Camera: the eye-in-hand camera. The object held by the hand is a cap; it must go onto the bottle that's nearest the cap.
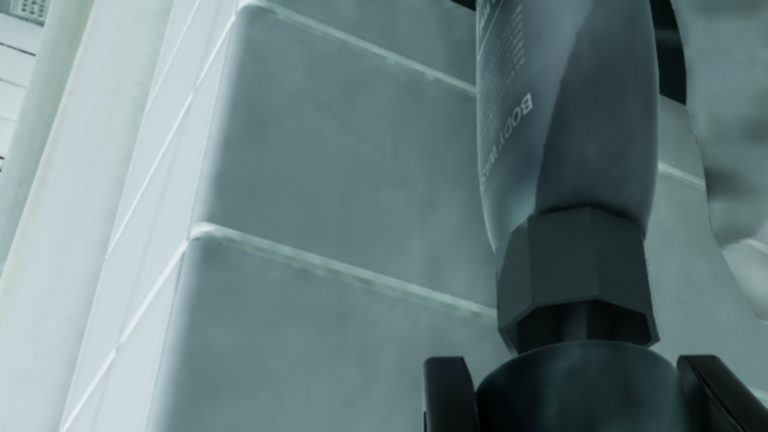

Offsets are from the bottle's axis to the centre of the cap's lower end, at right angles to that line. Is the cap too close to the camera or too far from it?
Too close
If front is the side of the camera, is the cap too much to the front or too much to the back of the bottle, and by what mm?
Too much to the front, 10 mm.
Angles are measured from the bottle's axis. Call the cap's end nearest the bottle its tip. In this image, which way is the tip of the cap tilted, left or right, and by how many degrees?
Left, 3 degrees
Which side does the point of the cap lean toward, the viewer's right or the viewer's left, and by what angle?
The viewer's left, 3°
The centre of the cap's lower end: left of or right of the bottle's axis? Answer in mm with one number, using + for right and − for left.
-2
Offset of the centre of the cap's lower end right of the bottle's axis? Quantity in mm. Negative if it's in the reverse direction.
-2
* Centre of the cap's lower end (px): [574, 385]
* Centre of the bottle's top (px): [580, 336]
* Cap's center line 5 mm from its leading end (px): [578, 411]
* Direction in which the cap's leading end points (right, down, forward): [-0.01, -0.81, 0.59]
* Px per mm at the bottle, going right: 5.3
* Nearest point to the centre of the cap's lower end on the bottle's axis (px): [586, 407]
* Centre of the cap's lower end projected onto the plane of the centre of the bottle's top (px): [567, 311]
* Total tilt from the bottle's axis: 3°
